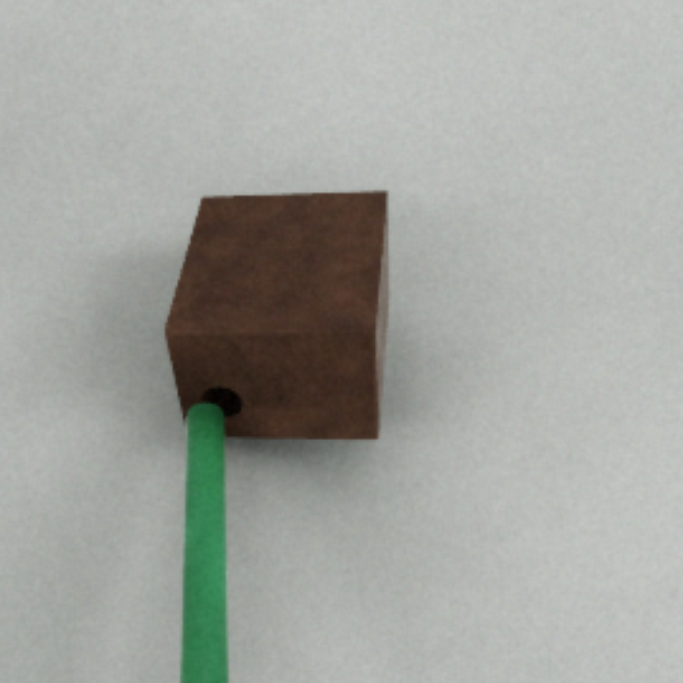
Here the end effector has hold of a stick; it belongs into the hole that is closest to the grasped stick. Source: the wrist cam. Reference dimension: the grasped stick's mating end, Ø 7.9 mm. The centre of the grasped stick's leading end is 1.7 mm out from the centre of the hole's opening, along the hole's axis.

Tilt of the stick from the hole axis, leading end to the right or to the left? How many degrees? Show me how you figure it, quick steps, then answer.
Leading end at (205, 417)
50 mm back along its center line: (205, 599)
If it were straight, that would be at (160, 618)
The difference has a component of 40.4 px to the right
At about 5.77 px/mm, that's 40.4 / 5.77 = 7.0 mm
Its rear end leans asin(7.0 / 50) = 8° that way, so its leading end points to the left
Final answer: 8 degrees left
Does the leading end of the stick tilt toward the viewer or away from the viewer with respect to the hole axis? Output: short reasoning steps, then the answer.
Leading end at (205, 417)
50 mm back along its center line: (205, 599)
If it were straight, that would be at (160, 618)
The difference has a component of 22.9 px toward the viewer
At about 3.22 px/mm, that's 22.9 / 3.22 = 7.1 mm
Its rear end leans asin(7.1 / 50) = 8° that way, so its leading end points away from the viewer
Final answer: away
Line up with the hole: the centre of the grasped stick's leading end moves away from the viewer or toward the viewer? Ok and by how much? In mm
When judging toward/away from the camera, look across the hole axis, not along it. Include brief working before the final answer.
Leading end at (205, 417), hole at (221, 402)
Gap along the axis ≈ 1.7 mm
Pushed straight in, it lands at (206, 411)
Its miss has a component of 12.3 px away from the viewer
Scale that way ≈ 3.42 px/mm
Offset = 12.3 / 3.42 = 3.6 mm
Final answer: 3.6 mm toward
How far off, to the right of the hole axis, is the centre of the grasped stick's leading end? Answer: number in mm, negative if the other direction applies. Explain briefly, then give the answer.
Leading end at (205, 417), hole at (221, 402)
Gap along the axis ≈ 1.7 mm
Pushed straight in, it lands at (206, 411)
Its miss has a component of 12.6 px to the left
Scale that way ≈ 4.86 px/mm
Offset = 12.6 / 4.86 = 2.6 mm
Final answer: -2.6
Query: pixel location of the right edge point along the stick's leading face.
(224, 420)
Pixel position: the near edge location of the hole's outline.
(225, 387)
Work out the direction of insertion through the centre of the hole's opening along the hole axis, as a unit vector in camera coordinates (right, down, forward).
[0.16, -0.74, 0.65]
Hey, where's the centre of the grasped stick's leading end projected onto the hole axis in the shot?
(220, 408)
